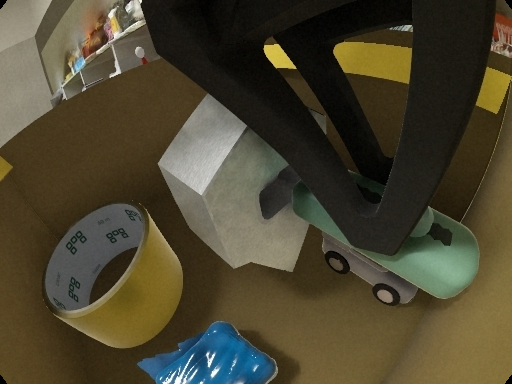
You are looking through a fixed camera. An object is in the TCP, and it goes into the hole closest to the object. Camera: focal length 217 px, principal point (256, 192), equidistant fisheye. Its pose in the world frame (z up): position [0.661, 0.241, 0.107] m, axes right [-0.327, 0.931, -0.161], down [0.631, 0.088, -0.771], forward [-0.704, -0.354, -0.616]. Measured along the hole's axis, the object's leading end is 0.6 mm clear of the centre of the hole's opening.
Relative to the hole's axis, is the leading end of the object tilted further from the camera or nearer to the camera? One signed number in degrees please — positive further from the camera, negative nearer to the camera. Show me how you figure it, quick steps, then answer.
If it were straight, the object would be seen about 62° from end-on
It's seen about 64° from end-on
Its back end leans 64 - 62 = 2° further from the camera, so its leading end points nearer to the camera
=> -2

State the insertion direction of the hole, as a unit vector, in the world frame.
[-0.43, -0.90, 0.00]

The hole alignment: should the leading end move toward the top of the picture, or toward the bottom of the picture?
Down

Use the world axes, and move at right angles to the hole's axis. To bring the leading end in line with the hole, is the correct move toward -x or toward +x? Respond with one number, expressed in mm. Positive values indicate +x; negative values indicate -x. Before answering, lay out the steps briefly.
Move toward the bottom of the picture ≈ 4.1 mm, along [0.64, -0.31, -0.71]
Move further from the camera ≈ -11.6 mm, along [-0.64, 0.31, -0.70]
x: 4.1 × 0.64 + -11.6 × -0.64 = 10.0 mm
=> 10.0

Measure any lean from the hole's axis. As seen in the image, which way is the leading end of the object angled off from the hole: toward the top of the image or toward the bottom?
top

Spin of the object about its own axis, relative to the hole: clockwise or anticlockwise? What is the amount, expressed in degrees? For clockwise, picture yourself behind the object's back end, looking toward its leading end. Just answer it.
0°

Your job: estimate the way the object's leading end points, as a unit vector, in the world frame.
[-0.44, -0.89, 0.06]

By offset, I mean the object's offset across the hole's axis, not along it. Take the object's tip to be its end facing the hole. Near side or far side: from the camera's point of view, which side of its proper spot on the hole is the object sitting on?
Far side

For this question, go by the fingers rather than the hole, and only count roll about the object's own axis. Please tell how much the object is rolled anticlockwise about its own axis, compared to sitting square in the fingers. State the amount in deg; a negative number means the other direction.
2

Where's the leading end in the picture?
(305, 183)

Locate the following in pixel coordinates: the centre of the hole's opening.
(285, 187)

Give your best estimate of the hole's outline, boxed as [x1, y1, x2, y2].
[259, 157, 306, 219]

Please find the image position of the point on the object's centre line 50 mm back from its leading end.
(426, 245)

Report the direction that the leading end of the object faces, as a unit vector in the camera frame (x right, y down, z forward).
[-0.70, -0.40, 0.59]

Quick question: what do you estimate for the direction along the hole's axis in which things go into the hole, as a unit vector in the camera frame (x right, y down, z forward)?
[-0.70, -0.35, 0.62]

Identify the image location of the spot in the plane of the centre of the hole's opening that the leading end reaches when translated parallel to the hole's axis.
(304, 183)
